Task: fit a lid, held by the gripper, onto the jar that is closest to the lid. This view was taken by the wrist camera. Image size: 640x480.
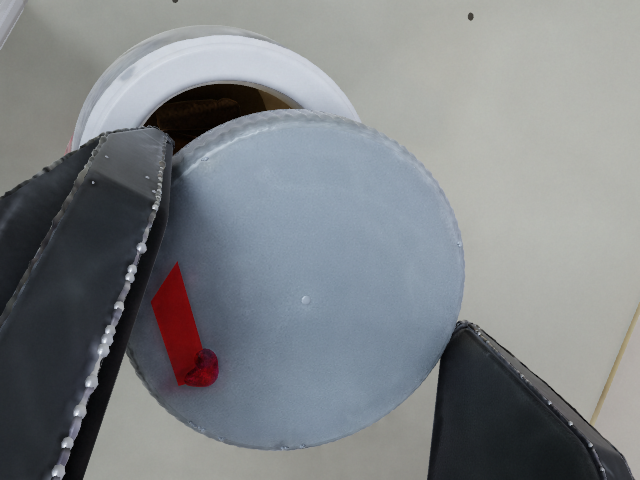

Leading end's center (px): (291, 277)
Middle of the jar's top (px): (235, 192)
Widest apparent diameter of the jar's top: 294 px
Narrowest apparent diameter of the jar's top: 281 px
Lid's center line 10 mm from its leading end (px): (307, 301)
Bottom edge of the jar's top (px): (240, 328)
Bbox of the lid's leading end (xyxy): [116, 109, 442, 424]
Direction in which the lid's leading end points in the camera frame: [-0.26, -0.27, 0.93]
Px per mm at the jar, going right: 6.6
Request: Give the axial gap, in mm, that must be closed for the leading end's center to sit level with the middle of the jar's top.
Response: Unclear when looking along the axis: probably 0 to 11 mm. A look from the side would help.
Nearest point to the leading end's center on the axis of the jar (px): (239, 198)
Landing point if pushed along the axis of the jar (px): (285, 269)
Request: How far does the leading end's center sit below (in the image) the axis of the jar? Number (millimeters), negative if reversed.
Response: 13
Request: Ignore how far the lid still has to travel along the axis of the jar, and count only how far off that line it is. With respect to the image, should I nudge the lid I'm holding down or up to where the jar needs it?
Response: up
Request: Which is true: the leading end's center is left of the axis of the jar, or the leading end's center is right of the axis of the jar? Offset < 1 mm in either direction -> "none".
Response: Right
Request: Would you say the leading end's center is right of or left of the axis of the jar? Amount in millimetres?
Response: Right, 8 mm
